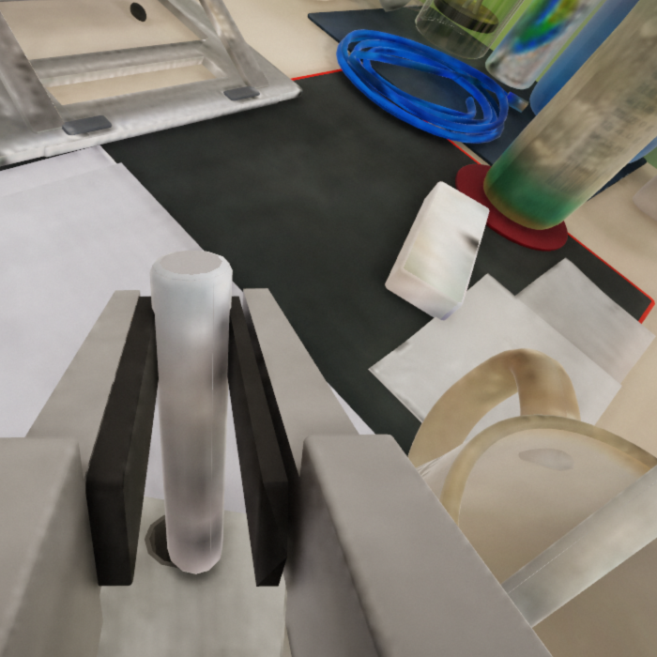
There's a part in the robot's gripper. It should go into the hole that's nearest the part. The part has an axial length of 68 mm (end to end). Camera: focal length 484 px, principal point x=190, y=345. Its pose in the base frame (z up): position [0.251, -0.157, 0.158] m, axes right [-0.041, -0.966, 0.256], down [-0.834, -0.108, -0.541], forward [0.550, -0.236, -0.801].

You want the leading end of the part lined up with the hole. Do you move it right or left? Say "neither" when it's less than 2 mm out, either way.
Left
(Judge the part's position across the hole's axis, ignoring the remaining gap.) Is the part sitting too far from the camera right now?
No
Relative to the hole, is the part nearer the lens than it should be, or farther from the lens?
Nearer
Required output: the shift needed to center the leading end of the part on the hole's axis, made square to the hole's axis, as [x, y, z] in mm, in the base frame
[7.3, 2.0, -5.0]
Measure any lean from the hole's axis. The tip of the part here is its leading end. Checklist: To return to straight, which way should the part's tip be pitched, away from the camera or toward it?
The tip should be pitched 7° toward the camera.
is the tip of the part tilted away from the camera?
yes
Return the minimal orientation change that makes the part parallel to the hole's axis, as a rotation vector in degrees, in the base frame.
[0, 7, -2]
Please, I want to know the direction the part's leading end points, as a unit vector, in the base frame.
[-0.41, -0.23, -0.88]
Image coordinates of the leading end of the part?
x=195, y=551
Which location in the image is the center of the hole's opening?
x=180, y=538
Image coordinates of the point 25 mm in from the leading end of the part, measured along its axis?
x=193, y=470
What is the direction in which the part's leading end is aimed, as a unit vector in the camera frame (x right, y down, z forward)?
[0.01, 0.84, 0.54]
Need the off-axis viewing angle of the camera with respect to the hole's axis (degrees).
43
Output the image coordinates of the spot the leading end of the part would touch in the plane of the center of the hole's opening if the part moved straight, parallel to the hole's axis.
x=195, y=567
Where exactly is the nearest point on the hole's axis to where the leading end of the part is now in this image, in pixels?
x=179, y=522
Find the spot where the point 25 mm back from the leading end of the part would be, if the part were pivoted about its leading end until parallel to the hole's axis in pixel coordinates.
x=194, y=459
